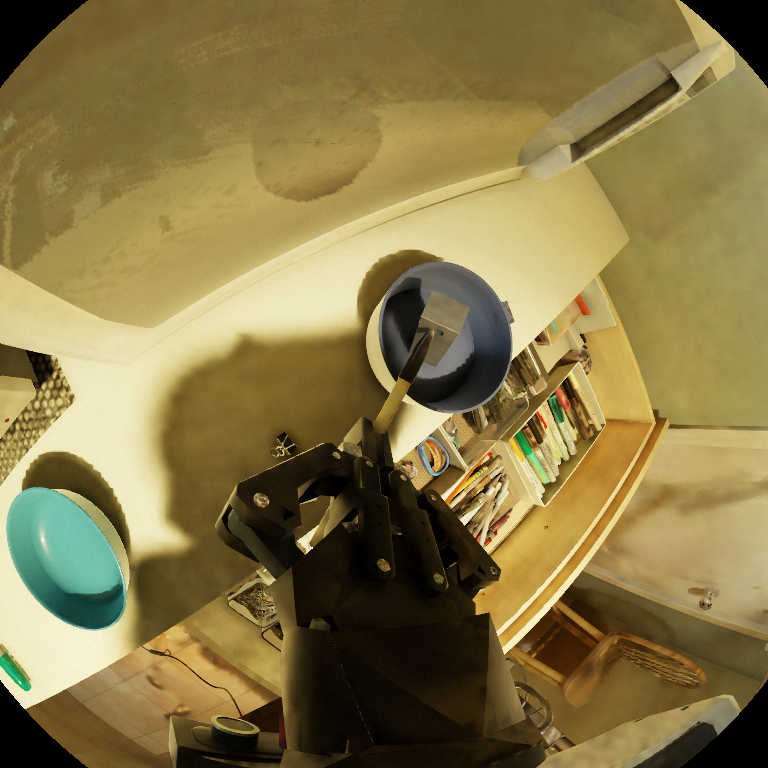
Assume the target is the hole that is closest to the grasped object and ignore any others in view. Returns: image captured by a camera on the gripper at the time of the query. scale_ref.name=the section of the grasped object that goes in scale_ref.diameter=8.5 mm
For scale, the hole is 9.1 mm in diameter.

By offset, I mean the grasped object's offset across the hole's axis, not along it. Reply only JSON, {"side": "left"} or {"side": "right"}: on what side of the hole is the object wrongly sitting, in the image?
{"side": "left"}
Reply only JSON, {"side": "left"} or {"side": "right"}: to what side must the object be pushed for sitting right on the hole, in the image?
{"side": "right"}
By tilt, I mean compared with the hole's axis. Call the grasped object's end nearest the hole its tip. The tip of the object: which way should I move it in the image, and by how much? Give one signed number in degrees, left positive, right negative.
4°
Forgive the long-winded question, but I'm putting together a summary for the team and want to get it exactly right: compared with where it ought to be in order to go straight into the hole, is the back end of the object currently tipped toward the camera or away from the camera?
Away
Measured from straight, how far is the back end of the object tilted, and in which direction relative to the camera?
7°, away from the camera
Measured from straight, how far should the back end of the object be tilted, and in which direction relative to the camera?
7°, toward the camera
